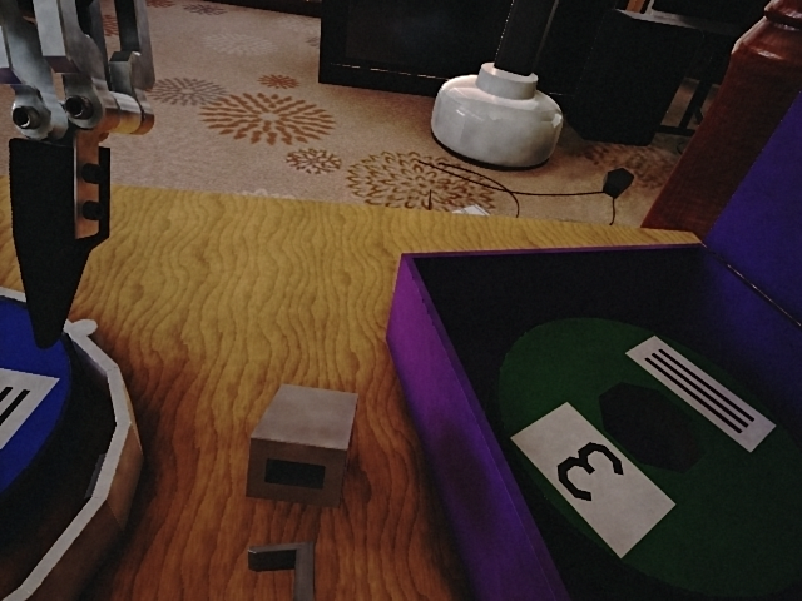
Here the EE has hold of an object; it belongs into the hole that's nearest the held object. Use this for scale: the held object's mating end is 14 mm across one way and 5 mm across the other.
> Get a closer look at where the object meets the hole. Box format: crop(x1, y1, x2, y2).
crop(180, 361, 420, 601)
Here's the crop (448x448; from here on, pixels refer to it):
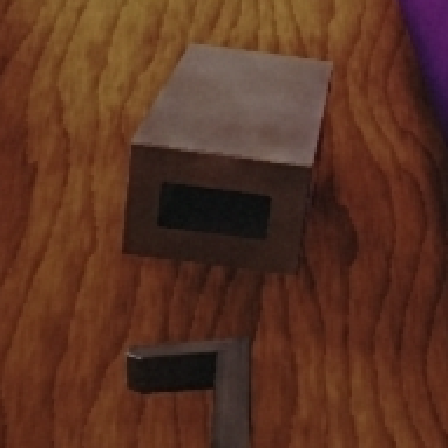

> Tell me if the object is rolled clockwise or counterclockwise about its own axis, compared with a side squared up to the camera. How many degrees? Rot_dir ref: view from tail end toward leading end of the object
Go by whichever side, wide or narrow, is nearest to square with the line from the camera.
counterclockwise, 5°

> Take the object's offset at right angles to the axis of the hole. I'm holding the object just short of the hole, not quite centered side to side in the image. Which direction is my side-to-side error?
Rightward.

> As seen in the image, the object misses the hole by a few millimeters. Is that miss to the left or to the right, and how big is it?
To the right, 3 mm

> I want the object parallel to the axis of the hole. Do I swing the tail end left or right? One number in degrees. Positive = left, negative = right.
9

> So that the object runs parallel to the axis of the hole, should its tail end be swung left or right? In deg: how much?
left, 9°

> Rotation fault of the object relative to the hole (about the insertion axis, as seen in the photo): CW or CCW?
CCW

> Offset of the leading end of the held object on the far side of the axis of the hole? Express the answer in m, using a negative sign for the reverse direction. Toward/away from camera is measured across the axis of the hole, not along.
-0.003

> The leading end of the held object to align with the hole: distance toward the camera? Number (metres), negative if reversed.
-0.003

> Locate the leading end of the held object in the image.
(190, 357)

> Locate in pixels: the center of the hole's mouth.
(214, 211)

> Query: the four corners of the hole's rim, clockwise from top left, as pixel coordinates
(161, 182), (271, 196), (265, 239), (157, 226)

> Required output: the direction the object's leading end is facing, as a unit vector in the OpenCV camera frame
[-0.16, -0.23, 0.96]

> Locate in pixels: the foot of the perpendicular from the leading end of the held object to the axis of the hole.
(155, 369)

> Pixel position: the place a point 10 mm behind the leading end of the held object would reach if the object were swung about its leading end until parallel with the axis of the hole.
(167, 426)
